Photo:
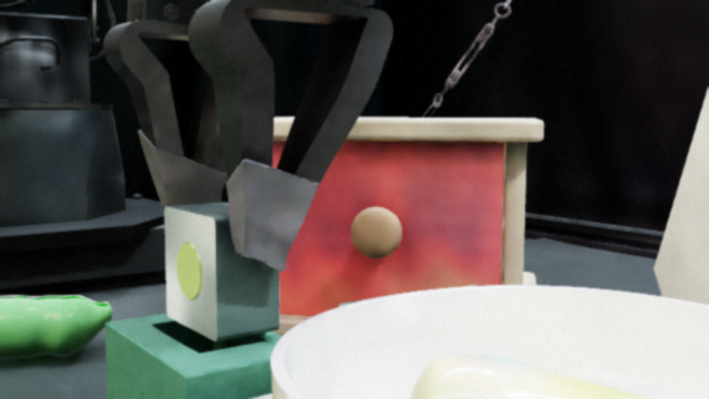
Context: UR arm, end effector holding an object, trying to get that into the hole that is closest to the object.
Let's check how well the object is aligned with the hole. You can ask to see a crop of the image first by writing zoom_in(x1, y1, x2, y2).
zoom_in(70, 99, 370, 399)
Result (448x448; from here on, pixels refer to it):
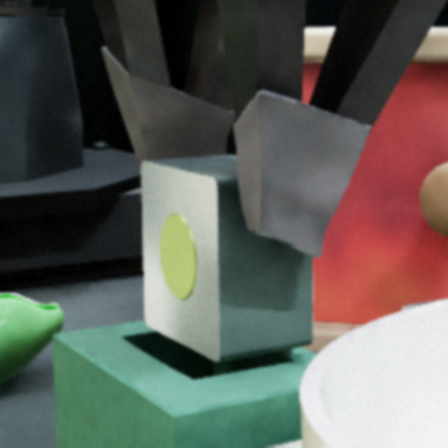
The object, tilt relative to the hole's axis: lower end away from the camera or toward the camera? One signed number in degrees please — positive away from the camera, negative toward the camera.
0
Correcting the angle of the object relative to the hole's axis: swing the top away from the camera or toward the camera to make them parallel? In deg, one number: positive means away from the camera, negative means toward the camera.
0
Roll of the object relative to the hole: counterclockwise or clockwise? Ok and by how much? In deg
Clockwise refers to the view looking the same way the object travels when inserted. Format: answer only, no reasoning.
1° counterclockwise
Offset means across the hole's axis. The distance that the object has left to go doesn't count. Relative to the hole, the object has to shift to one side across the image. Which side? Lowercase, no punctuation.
left
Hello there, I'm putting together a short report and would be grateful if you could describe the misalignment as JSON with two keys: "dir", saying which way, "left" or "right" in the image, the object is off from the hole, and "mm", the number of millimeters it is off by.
{"dir": "right", "mm": 4.7}
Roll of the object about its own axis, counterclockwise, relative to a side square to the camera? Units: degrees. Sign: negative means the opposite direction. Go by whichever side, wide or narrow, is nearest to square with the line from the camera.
26
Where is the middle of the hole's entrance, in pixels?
(204, 348)
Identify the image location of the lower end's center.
(226, 335)
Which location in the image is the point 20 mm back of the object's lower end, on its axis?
(224, 244)
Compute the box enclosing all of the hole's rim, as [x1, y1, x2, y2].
[118, 322, 296, 380]
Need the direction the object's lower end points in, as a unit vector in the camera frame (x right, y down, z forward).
[0.00, 0.99, 0.11]
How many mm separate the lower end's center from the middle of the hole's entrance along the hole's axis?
2.7 mm
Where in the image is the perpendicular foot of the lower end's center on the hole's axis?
(204, 336)
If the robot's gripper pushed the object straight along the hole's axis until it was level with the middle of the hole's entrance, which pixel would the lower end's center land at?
(226, 347)
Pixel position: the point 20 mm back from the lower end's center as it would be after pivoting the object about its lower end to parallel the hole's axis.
(224, 244)
